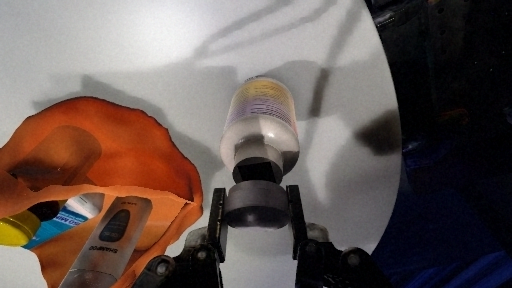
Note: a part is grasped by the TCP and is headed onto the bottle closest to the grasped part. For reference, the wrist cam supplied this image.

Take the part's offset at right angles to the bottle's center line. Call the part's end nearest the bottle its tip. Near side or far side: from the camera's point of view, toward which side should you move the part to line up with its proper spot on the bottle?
Near side

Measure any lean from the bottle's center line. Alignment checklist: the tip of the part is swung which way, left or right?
left

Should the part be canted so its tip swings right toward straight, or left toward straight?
Right

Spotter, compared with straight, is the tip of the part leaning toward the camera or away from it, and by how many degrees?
Toward the camera, 14°

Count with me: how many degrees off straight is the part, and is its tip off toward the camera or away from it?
14 degrees, toward the camera.

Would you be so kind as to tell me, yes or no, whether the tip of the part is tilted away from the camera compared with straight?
No
